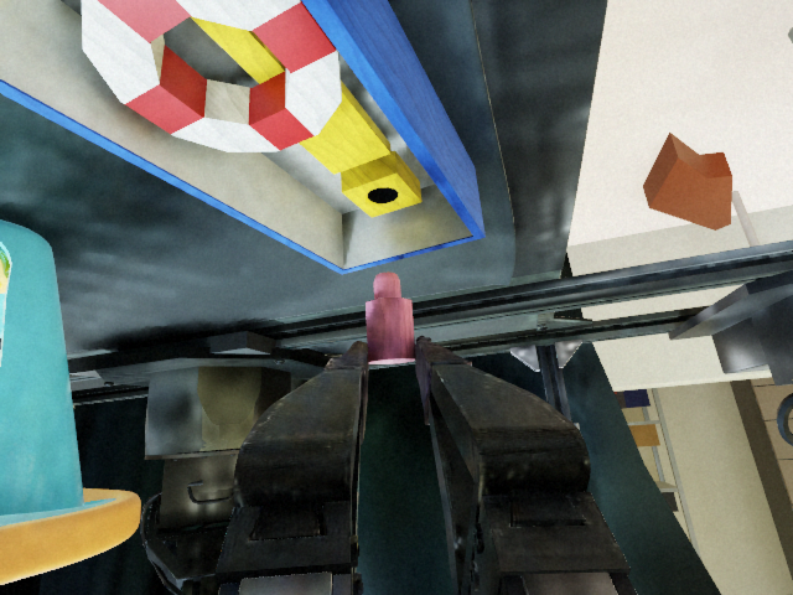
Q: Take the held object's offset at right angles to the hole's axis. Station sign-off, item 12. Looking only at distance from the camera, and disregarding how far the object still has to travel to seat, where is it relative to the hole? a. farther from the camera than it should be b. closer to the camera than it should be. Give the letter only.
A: a
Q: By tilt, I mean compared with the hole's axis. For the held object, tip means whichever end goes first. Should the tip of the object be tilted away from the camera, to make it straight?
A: Yes
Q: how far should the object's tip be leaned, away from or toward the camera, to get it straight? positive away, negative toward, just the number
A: +3.5°
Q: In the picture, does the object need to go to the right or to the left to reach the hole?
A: It needs to go to the right.
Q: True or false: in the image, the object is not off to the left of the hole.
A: False
